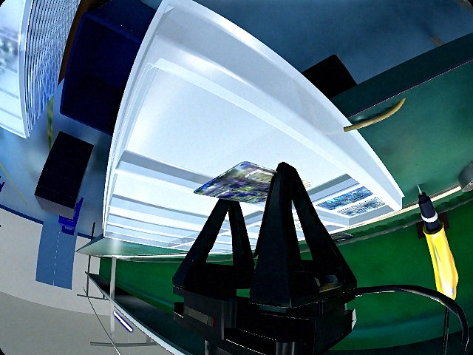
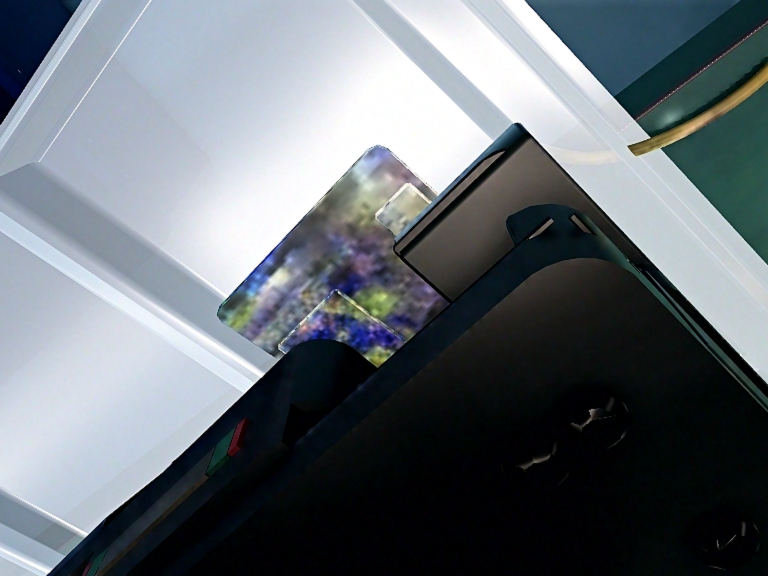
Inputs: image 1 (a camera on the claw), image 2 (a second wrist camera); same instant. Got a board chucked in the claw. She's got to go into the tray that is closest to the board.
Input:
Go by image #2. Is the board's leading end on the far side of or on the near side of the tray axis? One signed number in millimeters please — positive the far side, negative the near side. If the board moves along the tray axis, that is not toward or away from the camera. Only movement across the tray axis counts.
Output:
7.7

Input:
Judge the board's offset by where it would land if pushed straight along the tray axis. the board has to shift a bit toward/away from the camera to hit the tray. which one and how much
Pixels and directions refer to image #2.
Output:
toward, 7.7 mm

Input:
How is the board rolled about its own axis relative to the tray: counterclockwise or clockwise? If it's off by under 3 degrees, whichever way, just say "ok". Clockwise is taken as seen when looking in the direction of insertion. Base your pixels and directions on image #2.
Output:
ok

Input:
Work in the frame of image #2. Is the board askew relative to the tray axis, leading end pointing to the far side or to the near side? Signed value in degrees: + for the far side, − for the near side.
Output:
-5

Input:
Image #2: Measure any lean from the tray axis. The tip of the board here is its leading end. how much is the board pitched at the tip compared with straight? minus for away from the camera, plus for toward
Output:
+5°

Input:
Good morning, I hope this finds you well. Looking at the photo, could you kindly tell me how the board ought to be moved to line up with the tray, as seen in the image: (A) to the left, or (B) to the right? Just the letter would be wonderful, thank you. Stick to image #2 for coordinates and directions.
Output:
B
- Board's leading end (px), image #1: [254, 188]
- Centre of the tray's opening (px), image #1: [253, 177]
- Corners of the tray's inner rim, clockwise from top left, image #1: [148, 64], [361, 184], [285, 213], [114, 168]
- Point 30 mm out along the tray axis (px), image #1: [256, 221]
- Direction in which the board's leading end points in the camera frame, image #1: [-0.04, -0.92, 0.38]
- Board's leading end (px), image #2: [395, 312]
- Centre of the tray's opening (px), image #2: [395, 276]
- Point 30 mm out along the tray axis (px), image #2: [403, 338]
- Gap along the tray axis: 4.5 mm
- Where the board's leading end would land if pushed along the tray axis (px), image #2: [394, 304]
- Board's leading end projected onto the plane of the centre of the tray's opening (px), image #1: [253, 182]

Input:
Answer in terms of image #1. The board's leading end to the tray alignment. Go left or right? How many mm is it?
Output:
Right, 0.4 mm

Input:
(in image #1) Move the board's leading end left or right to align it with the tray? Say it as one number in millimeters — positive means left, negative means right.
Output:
-0.4

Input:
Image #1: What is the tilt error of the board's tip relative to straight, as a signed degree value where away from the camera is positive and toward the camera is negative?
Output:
-5°

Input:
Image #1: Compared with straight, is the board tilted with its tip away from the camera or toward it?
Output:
It's tilted with its tip toward the camera.
